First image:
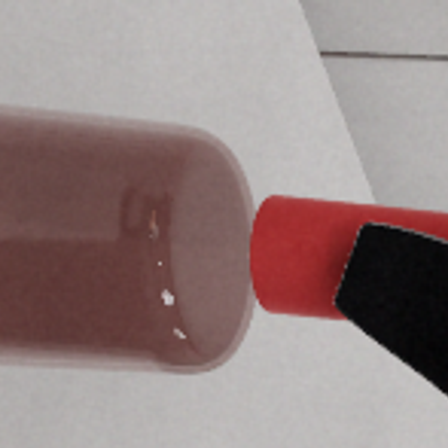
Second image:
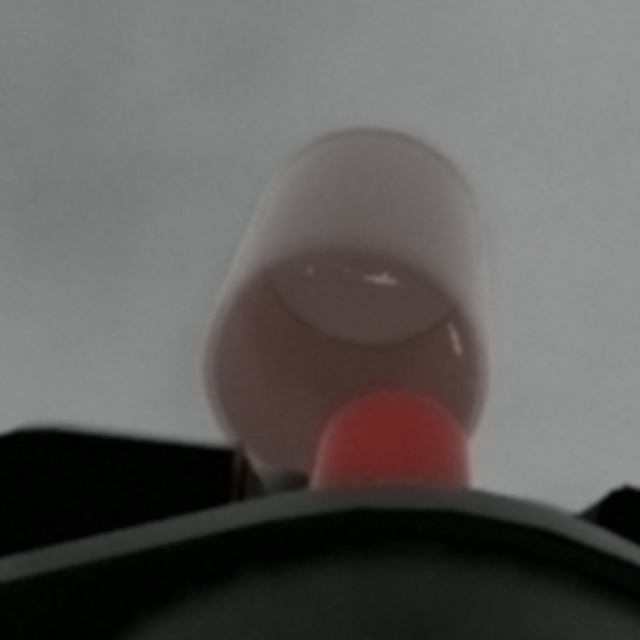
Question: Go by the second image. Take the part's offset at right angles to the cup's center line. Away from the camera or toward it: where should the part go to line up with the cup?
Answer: Toward it
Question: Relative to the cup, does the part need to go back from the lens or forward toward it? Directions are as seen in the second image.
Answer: Forward toward the lens, 2.3 mm.
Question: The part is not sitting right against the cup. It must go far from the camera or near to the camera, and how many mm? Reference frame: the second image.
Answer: Near to the camera, by 2.3 mm.
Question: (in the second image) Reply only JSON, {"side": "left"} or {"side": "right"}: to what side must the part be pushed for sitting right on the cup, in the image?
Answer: {"side": "left"}
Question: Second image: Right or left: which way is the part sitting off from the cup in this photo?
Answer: right
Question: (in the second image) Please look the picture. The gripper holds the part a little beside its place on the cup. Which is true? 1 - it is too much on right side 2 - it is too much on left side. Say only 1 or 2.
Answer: 1
